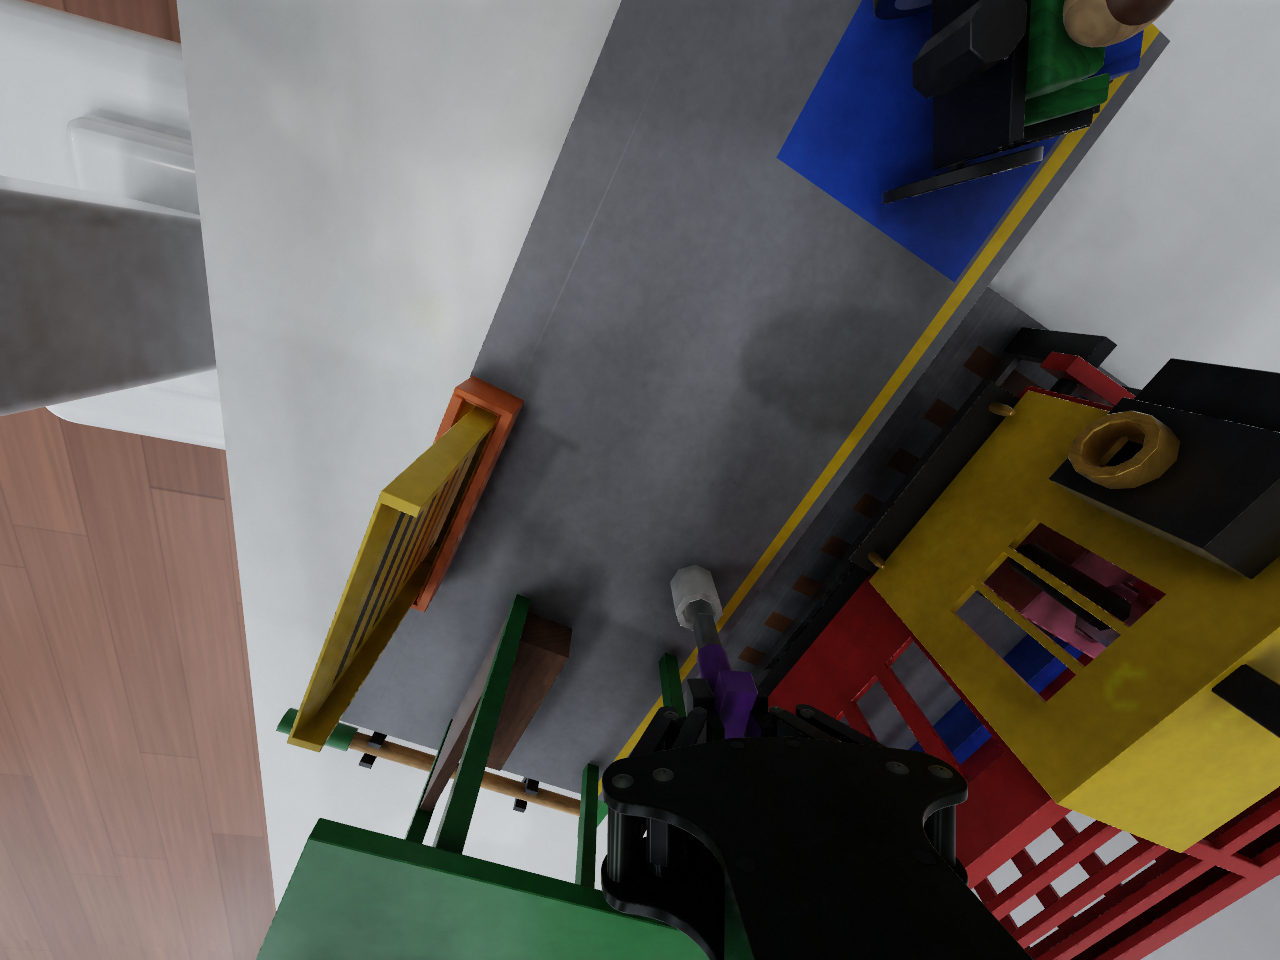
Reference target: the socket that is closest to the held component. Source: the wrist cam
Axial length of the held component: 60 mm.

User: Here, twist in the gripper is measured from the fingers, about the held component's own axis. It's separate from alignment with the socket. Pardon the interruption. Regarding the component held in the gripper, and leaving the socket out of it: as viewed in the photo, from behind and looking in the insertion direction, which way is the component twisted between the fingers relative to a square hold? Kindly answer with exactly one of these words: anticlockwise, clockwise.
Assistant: clockwise

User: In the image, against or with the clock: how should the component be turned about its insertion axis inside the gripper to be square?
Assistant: against the clock

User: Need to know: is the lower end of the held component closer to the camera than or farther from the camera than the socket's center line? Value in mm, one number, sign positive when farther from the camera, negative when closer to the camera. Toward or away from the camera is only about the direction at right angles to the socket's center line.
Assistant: -2.6

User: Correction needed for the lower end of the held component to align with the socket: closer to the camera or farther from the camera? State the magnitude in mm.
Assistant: Farther, 2.6 mm

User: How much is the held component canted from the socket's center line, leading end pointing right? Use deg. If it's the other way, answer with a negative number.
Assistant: 0

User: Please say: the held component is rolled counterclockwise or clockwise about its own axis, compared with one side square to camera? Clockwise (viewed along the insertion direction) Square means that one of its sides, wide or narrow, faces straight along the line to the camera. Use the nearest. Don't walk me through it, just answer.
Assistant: Clockwise
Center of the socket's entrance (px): (699, 612)
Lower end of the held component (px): (701, 617)
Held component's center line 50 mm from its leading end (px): (724, 705)
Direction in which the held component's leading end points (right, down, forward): [-0.05, -0.39, 0.92]
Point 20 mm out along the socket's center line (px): (706, 641)
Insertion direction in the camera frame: [-0.05, -0.38, 0.92]
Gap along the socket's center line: 6.9 mm
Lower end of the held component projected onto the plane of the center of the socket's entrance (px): (699, 608)
